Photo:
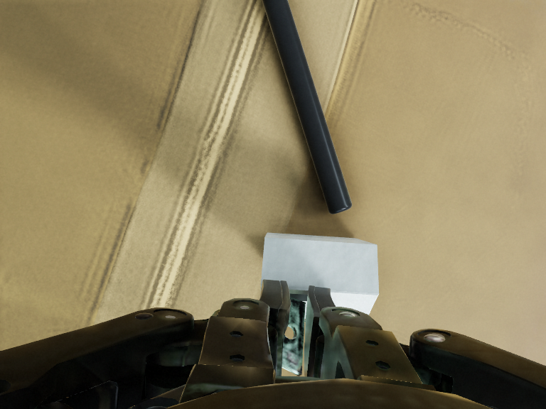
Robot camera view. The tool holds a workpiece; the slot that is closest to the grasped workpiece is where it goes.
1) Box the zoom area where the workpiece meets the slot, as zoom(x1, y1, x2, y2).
zoom(210, 259, 360, 409)
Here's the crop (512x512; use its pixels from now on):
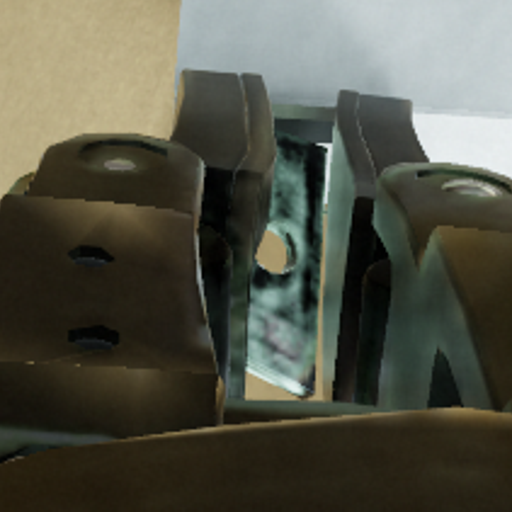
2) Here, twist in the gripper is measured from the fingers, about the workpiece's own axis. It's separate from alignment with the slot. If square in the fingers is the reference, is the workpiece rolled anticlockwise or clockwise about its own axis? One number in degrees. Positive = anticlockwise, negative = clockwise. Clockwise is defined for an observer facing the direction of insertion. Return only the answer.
-20.3
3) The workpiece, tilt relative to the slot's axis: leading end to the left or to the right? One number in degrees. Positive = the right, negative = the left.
0.4
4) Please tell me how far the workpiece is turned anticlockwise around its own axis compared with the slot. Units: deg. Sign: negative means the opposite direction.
-21.0
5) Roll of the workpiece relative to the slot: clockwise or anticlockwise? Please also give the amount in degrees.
21.0° clockwise
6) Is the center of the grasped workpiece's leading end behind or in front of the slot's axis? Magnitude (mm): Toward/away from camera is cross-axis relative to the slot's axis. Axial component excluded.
3 mm in front
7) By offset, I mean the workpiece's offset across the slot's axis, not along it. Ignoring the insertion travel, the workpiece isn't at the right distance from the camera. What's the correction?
Move it farther from the camera.
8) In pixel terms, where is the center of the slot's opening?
(277, 129)
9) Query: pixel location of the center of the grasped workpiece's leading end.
(279, 128)
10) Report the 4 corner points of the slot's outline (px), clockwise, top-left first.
(213, 113), (343, 122), (338, 144), (213, 135)
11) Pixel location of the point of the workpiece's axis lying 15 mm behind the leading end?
(270, 276)
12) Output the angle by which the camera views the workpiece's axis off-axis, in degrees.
69.7
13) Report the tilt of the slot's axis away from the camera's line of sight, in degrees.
68.3
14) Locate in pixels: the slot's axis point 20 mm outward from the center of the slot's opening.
(266, 324)
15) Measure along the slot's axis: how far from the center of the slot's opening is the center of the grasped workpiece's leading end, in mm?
1 mm
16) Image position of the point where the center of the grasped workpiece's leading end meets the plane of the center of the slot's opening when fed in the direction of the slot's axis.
(280, 119)
